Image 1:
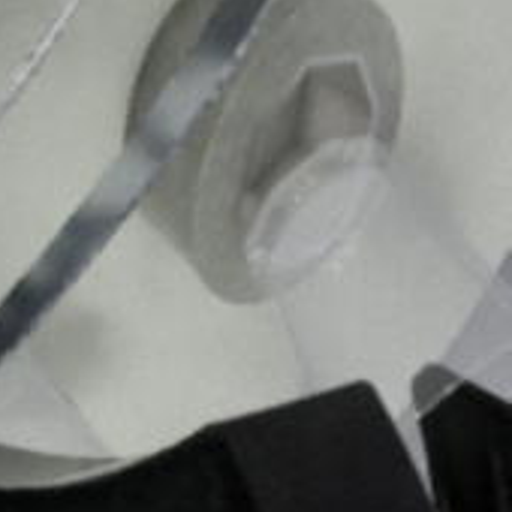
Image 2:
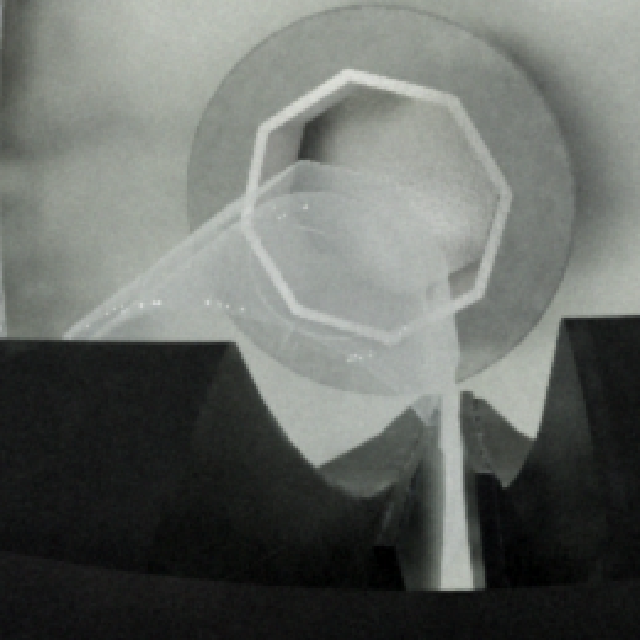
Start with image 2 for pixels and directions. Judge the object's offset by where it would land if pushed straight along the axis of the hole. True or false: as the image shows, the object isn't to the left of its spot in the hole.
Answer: False
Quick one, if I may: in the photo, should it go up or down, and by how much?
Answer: Up, 14 mm
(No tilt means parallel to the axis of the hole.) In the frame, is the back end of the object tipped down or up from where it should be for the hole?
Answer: down
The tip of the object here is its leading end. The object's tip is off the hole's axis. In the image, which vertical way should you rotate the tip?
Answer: Down
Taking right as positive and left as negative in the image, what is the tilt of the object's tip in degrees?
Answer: -4°
